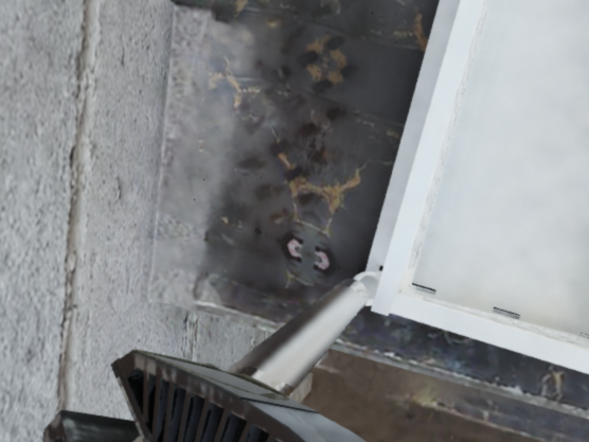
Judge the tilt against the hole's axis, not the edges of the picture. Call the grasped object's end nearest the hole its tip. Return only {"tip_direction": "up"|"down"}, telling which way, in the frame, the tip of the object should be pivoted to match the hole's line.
{"tip_direction": "down"}

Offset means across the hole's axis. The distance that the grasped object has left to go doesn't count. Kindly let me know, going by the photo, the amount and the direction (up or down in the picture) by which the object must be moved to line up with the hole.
Down, 2.0 mm

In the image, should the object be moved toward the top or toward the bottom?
Bottom

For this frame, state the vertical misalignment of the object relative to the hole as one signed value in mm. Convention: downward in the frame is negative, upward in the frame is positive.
+2.0 mm

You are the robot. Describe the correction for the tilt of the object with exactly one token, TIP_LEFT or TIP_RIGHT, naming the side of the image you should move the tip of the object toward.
TIP_LEFT

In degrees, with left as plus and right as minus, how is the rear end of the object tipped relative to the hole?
+2.0°

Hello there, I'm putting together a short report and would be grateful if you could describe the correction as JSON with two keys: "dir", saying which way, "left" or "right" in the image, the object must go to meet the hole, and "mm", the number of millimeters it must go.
{"dir": "left", "mm": 2.7}
